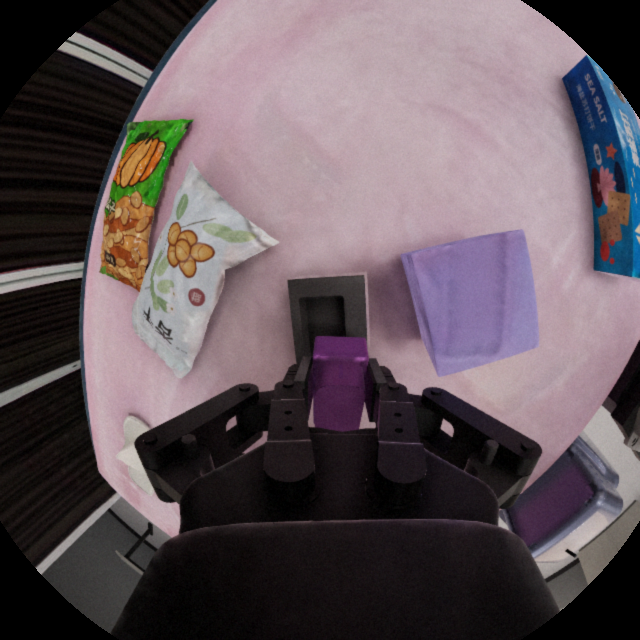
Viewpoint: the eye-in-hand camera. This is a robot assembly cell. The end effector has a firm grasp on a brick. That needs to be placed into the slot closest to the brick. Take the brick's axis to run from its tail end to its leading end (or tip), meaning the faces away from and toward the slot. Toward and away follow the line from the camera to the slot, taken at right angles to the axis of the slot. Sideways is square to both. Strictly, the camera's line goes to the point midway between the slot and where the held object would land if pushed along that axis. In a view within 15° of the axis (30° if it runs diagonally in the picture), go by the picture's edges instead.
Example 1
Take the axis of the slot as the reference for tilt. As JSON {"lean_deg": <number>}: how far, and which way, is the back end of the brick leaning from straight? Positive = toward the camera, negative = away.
{"lean_deg": -12}

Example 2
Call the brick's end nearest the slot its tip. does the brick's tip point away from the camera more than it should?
no

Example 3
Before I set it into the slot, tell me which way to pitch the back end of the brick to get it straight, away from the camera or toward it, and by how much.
Toward the camera by 12°

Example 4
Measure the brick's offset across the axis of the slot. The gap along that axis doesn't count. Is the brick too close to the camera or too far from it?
Too far

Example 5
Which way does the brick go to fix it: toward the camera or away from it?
Toward the camera, 10 mm.

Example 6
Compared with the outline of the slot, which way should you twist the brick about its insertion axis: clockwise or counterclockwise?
Twist it counterclockwise.

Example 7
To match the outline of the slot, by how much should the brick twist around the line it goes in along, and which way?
Anticlockwise, 8°.

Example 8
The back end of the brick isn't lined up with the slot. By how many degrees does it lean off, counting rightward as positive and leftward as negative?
+15°

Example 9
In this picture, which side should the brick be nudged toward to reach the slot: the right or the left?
It should be nudged toward the left.

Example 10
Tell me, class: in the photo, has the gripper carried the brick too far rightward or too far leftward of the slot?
It has carried it too far rightward.
